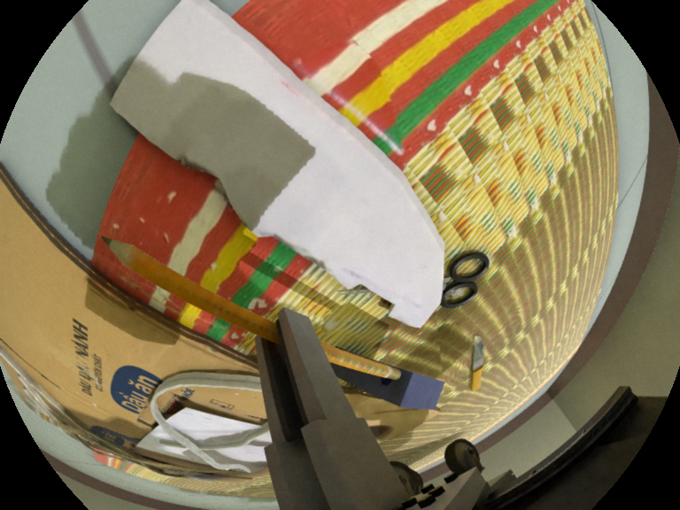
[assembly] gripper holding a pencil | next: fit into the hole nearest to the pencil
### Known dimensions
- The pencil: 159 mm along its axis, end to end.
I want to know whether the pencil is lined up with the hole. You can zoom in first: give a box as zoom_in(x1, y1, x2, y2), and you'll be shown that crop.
zoom_in(350, 320, 450, 420)
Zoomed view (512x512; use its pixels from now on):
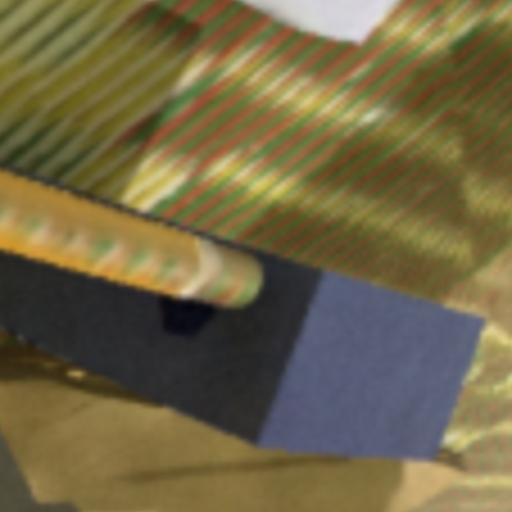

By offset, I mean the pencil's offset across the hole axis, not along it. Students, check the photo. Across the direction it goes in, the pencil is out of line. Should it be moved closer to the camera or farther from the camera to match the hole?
Farther

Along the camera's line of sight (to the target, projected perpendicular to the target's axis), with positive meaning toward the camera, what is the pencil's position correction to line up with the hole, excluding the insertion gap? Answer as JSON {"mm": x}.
{"mm": -8.7}

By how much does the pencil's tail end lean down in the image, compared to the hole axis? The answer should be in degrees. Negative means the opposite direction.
+0.8

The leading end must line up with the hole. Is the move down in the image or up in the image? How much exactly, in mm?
Down, 4.7 mm

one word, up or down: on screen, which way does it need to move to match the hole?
down

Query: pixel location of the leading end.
(242, 281)

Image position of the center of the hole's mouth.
(187, 305)

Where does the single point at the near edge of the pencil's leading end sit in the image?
(264, 287)

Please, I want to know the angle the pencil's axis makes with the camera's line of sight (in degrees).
34.4°

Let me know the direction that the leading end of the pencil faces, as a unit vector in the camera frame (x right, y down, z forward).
[0.70, 0.49, 0.52]

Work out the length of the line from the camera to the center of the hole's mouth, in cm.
16.4 cm

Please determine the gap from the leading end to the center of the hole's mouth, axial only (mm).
2.7 mm

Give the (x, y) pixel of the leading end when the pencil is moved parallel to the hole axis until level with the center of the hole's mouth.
(253, 284)
